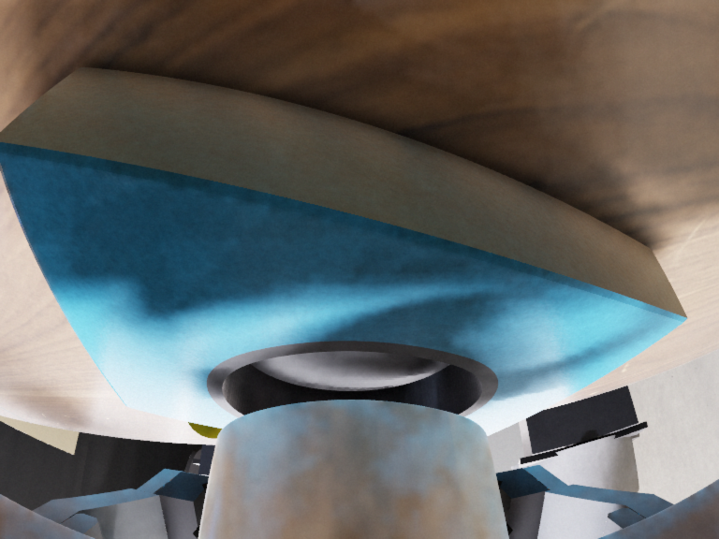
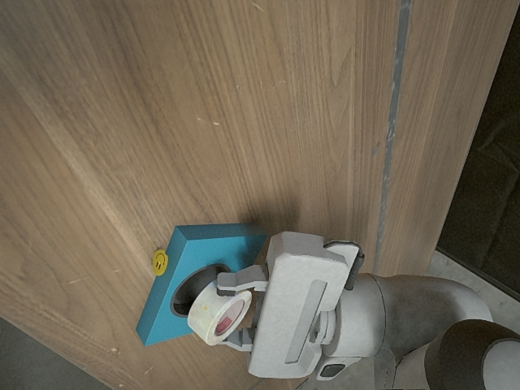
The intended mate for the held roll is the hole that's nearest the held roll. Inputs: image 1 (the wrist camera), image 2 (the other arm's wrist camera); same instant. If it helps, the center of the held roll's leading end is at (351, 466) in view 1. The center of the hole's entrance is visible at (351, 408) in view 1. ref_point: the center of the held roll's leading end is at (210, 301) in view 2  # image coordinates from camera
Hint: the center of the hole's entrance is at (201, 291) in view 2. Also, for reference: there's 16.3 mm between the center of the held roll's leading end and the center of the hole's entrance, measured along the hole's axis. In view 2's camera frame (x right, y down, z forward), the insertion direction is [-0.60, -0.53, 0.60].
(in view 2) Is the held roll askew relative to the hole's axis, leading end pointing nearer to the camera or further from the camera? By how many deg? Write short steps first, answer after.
If it were straight, the held roll would be seen about 60° from end-on
It's seen about 66° from end-on
Its back end leans 66 - 60 = 6° further from the camera, so its leading end points nearer to the camera
Answer: nearer, 6 degrees

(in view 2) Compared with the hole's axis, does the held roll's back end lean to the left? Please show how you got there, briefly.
Leading end at (210, 301)
20 mm back along its center line: (224, 313)
If it were straight, that would be at (220, 315)
The difference has a component of 3.9 px to the right
At about 1.01 px/mm, that's 3.9 / 1.01 = 3.9 mm
Its back end leans asin(3.9 / 20) = 11° that way, so its leading end points to the left
Answer: no
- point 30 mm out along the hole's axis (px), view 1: (352, 519)
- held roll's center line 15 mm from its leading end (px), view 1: (352, 523)
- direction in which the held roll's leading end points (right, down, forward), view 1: [-0.03, -0.61, 0.79]
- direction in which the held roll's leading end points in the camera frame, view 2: [-0.75, -0.47, 0.45]
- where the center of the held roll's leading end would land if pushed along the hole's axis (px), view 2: (202, 291)
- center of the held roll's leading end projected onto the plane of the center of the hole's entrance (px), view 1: (351, 406)

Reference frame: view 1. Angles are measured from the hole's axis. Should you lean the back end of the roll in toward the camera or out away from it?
away

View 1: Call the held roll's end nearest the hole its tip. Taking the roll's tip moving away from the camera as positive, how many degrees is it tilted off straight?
13°
